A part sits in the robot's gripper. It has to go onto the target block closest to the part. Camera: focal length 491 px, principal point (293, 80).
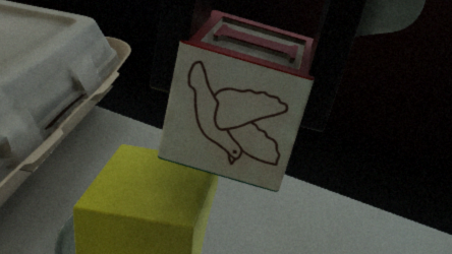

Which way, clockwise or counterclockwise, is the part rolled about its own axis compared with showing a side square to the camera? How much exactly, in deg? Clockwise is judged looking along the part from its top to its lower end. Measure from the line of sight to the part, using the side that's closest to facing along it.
clockwise, 5°

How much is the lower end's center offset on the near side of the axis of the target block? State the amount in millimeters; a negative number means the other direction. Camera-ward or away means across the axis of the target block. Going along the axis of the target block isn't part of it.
-1

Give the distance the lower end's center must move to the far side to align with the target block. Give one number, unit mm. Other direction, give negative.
-1

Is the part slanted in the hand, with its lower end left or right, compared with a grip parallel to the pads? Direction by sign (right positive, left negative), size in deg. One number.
-1

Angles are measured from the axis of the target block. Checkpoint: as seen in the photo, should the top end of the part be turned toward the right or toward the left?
left

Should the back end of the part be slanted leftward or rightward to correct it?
It should be slanted leftward.

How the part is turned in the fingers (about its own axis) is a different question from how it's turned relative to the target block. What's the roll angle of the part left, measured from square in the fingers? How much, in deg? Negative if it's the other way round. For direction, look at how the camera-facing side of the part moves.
1
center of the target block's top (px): (153, 180)
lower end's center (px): (230, 145)
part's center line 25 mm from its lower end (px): (253, 58)
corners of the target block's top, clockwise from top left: (120, 142), (220, 158), (193, 227), (70, 207)
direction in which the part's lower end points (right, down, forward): [-0.26, 0.89, 0.37]
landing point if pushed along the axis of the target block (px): (227, 180)
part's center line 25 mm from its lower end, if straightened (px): (239, 57)
